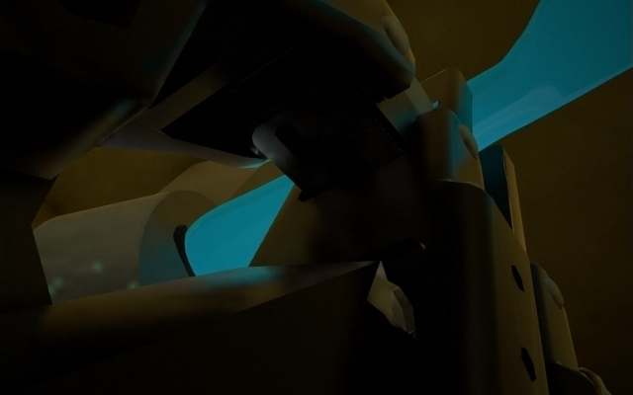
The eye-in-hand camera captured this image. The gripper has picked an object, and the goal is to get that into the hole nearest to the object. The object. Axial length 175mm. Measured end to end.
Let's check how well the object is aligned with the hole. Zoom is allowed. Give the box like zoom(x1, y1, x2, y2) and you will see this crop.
zoom(110, 170, 290, 350)
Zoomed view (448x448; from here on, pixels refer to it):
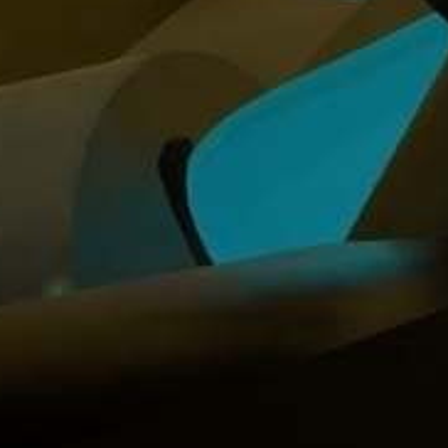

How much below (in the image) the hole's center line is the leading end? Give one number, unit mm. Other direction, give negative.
0.5

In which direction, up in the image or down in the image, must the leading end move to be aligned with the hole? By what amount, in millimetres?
0.5 mm up

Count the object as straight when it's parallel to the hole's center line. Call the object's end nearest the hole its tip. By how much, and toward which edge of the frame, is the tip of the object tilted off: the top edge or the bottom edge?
17.7° toward the bottom edge

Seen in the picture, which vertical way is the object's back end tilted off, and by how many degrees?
Up, 17.7°

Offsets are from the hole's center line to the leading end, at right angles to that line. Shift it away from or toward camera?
Away

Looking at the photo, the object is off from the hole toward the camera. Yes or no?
Yes
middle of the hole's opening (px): (220, 253)
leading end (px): (223, 257)
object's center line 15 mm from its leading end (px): (329, 197)
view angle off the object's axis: 55.2 deg
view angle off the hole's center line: 53.5 deg
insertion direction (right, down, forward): [-0.91, 0.17, 0.39]
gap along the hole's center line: 1.7 mm
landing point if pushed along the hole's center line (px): (210, 258)
